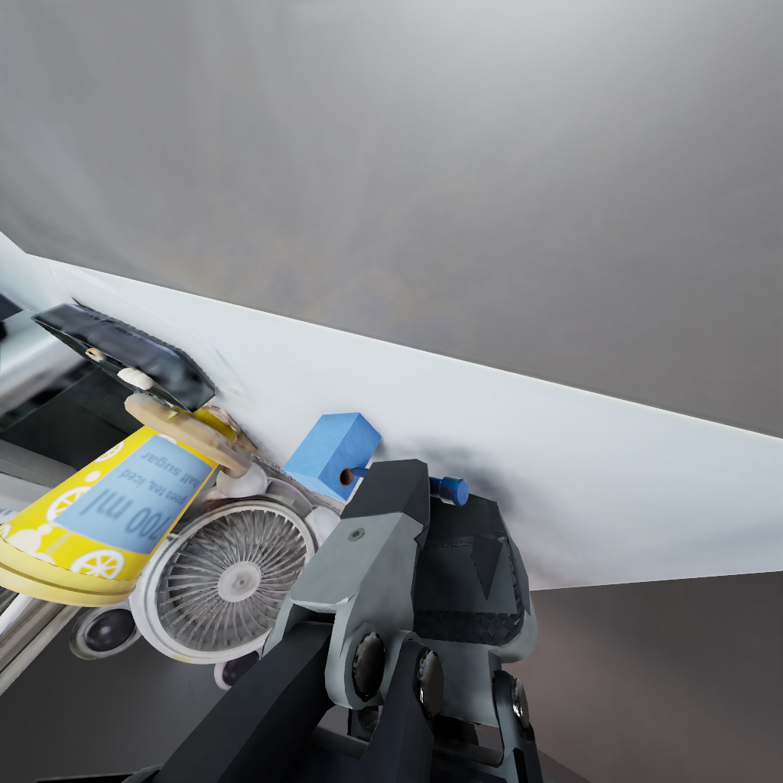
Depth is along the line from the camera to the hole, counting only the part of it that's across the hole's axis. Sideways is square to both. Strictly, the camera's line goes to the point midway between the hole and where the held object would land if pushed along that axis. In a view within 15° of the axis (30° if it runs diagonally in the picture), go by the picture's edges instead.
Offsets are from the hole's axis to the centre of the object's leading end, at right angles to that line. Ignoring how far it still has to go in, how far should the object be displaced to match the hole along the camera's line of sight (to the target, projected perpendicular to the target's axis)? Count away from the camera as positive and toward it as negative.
-1.5 mm
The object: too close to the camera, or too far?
Too far
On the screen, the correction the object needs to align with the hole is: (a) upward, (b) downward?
(b) downward
